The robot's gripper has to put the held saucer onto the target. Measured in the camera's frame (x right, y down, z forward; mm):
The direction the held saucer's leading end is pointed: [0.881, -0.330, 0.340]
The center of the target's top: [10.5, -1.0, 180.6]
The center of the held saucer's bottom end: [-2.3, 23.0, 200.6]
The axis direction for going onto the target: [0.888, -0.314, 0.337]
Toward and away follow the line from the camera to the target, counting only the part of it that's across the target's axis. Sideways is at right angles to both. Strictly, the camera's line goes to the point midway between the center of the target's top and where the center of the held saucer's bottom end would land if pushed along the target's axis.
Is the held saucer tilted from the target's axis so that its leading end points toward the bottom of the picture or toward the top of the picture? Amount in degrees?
Up, 1°
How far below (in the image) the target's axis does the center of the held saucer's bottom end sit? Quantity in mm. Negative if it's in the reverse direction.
+16.7
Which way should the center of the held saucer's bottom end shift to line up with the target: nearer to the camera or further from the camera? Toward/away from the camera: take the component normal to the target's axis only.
Nearer
